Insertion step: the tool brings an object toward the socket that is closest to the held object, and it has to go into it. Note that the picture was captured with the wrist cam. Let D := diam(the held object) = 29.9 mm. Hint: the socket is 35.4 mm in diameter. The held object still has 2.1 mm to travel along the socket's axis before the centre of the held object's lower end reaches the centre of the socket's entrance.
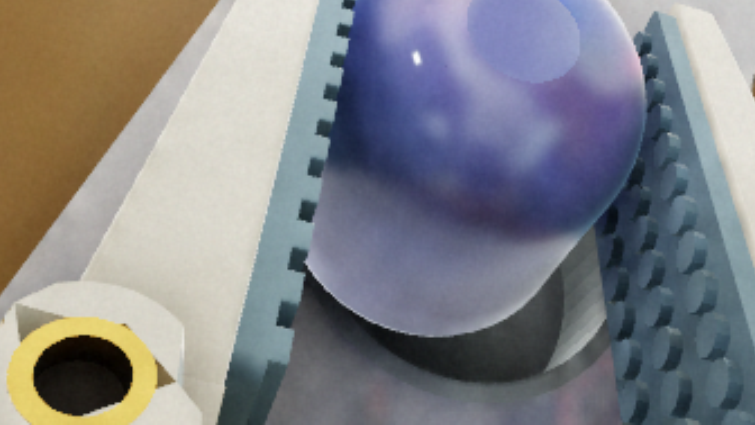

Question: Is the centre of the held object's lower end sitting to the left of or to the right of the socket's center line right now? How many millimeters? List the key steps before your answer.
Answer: Bottom at (421, 199), socket at (472, 212)
Gap along the axis ≈ 2.1 mm
Pushed straight in, it lands at (416, 207)
Its miss has a component of 56.8 px left
Scale that way ≈ 9.06 px/mm
Offset = 56.8 / 9.06 = 6.3 mm
So: left, 6.3 mm
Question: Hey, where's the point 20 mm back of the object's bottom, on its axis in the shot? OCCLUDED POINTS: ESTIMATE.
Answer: (479, 104)
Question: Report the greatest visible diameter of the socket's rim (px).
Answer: 335 px
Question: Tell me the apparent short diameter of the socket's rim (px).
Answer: 291 px
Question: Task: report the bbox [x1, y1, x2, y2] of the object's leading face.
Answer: [280, 77, 552, 341]
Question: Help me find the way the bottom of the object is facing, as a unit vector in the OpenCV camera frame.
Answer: [-0.30, 0.61, 0.74]
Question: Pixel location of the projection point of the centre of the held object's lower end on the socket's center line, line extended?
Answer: (478, 204)
